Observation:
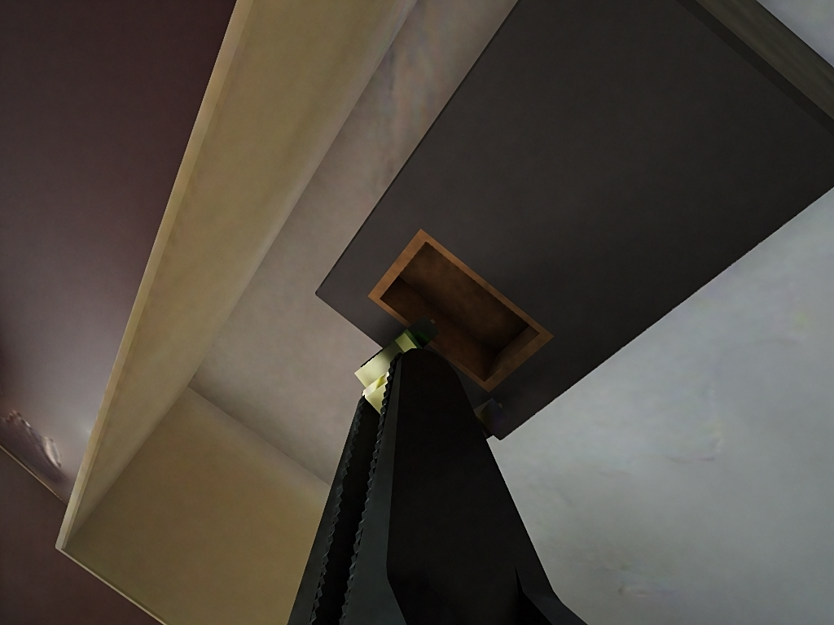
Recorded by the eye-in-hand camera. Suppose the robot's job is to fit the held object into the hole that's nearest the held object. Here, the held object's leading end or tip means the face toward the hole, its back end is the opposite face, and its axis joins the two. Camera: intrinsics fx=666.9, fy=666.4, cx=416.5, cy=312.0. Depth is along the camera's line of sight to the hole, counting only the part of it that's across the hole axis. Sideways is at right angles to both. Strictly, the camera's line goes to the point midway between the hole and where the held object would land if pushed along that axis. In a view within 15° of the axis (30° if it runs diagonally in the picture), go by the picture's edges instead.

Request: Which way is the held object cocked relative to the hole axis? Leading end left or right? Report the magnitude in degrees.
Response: Right, 11°
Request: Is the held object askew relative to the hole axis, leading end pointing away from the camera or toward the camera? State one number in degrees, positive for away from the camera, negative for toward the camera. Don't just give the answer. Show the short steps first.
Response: Leading end at [447, 376]
10 mm back along its center line: [408, 415]
If it were straight, that would be at [420, 426]
The difference has a component of 2.7 px toward the camera
At about 5.6 px/mm, that's 2.7 / 5.6 = 0.5 mm
Its back end leans asin(0.5 / 10) = 3° that way, so its leading end points away from the camera
So: 3
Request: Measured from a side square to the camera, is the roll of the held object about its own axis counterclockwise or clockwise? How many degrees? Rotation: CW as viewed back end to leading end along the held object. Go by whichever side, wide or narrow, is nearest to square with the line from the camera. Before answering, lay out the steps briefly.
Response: Across its leading end, its midline runs from [413, 334] to [481, 418]
Square to the camera, that would run from [409, 337] to [485, 415]
So it's rolled about 8° clockwise
So: Clockwise, 8°
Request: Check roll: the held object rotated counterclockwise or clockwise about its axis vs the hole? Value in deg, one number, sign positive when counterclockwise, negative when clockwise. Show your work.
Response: Across its leading end, its midline runs from [413, 334] to [481, 418]
Matched to the hole, that would run from [409, 337] to [485, 415]
So it's rolled about 7° clockwise
So: -7
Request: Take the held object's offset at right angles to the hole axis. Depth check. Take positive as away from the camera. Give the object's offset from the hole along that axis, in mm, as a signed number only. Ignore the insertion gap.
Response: +8.5
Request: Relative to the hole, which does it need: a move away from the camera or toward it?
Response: toward
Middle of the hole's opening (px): [456, 315]
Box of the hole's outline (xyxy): [379, 241, 540, 382]
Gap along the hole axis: 1.6 mm
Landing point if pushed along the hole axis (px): [451, 369]
